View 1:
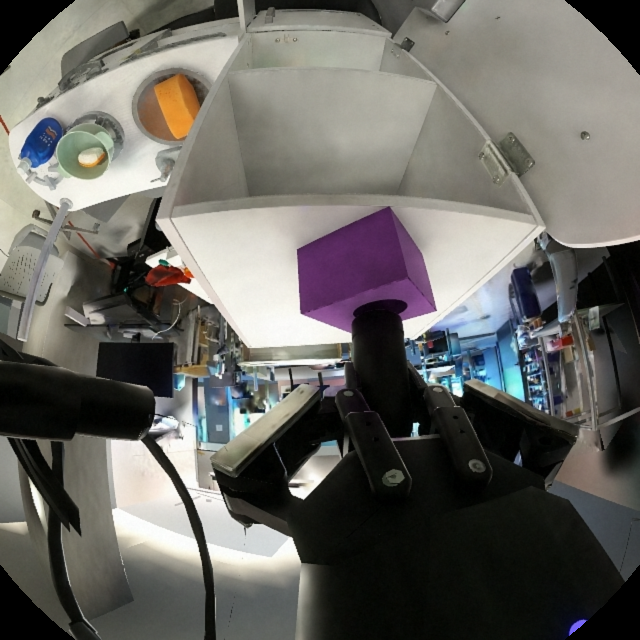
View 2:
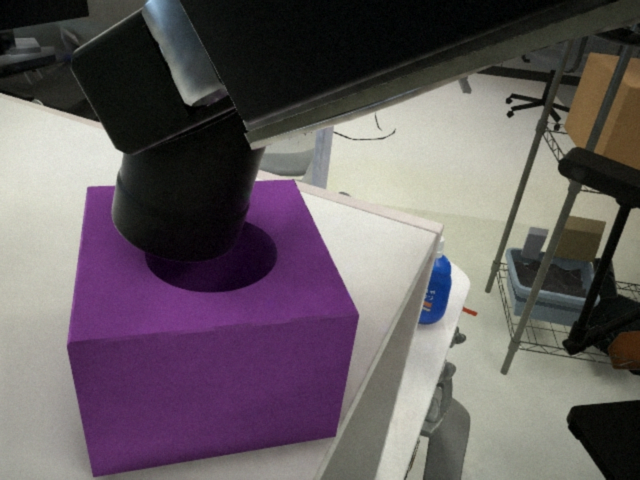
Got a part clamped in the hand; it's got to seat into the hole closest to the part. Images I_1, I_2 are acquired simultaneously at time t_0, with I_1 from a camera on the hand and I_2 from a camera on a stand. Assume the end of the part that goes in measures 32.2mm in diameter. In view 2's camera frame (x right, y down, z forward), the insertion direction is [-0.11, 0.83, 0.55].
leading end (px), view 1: (376, 321)
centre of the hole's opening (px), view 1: (380, 310)
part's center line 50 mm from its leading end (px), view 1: (383, 400)
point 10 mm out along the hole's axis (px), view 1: (383, 326)
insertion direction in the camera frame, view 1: [-0.08, -0.94, 0.33]
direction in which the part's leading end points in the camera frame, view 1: [0.02, -0.85, 0.52]
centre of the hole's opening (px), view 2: (212, 250)
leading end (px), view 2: (176, 226)
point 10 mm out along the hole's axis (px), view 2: (212, 216)
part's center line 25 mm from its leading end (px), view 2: (197, 139)
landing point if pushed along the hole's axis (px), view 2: (177, 237)
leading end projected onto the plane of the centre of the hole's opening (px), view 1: (375, 316)
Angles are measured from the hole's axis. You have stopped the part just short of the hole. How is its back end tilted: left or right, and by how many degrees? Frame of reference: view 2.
Right, 12.9°
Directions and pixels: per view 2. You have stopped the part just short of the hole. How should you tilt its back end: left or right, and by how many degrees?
Left, 12.9°
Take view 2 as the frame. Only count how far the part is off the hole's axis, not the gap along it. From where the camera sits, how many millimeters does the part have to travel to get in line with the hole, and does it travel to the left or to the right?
8.8 mm, to the right
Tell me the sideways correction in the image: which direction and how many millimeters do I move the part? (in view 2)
Right, 8.8 mm
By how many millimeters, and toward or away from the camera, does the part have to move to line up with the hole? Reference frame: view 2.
6.3 mm toward the camera.
